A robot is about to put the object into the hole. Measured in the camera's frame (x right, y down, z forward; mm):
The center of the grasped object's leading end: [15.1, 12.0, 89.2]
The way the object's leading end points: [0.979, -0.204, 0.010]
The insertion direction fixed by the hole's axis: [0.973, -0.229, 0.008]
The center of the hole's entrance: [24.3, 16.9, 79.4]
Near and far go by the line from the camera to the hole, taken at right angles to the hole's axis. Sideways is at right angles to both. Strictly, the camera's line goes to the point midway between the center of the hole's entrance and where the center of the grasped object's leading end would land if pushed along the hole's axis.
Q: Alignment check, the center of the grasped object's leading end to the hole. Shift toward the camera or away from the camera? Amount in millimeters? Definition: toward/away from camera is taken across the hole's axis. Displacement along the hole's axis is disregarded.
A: Toward, 8 mm

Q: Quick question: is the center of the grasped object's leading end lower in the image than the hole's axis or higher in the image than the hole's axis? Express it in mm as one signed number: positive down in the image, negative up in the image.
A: -9

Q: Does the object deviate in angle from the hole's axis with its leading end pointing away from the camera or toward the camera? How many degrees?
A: 0 deg

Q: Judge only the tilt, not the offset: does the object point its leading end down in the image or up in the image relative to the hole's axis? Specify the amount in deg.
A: Down, 1 deg
